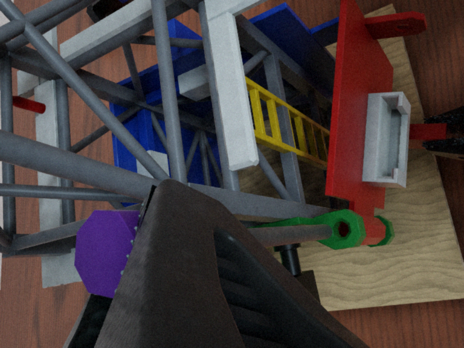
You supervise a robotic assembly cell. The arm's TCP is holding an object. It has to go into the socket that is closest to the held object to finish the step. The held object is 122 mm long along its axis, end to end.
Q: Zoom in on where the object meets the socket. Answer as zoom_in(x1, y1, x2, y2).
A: zoom_in(280, 170, 380, 270)
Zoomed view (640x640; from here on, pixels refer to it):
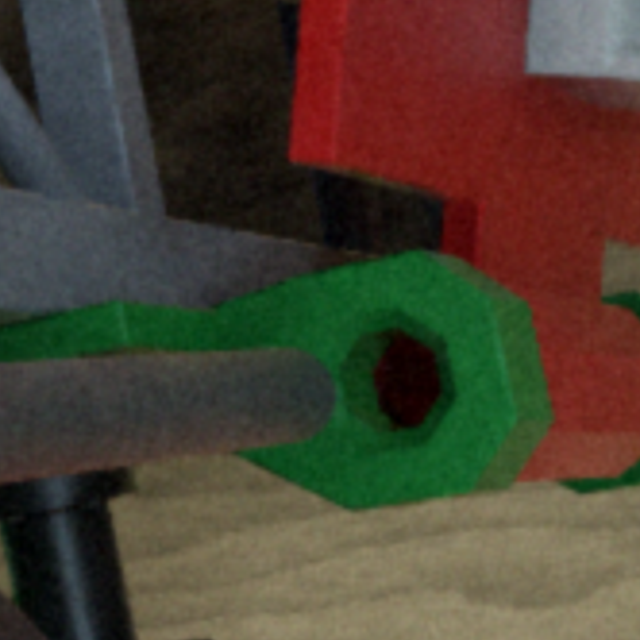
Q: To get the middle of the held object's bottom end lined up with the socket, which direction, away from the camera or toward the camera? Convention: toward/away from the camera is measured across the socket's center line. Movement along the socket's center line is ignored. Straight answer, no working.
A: Toward
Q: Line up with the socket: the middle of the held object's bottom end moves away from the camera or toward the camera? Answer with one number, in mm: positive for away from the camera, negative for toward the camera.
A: -3.2
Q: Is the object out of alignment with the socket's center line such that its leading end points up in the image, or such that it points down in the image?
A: Up
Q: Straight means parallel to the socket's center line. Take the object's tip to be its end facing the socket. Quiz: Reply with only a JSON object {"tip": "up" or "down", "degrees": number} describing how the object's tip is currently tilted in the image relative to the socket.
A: {"tip": "up", "degrees": 3}
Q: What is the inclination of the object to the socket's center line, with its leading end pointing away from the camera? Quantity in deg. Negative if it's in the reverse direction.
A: 0
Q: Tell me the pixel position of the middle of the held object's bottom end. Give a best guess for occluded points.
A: (320, 391)
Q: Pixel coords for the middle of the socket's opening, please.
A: (383, 380)
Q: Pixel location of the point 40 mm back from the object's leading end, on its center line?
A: (72, 415)
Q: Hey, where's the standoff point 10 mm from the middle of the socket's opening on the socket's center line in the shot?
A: (335, 377)
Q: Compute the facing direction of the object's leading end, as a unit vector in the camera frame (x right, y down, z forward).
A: [0.52, 0.08, 0.85]
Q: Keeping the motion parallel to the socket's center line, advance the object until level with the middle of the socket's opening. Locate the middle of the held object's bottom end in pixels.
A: (335, 392)
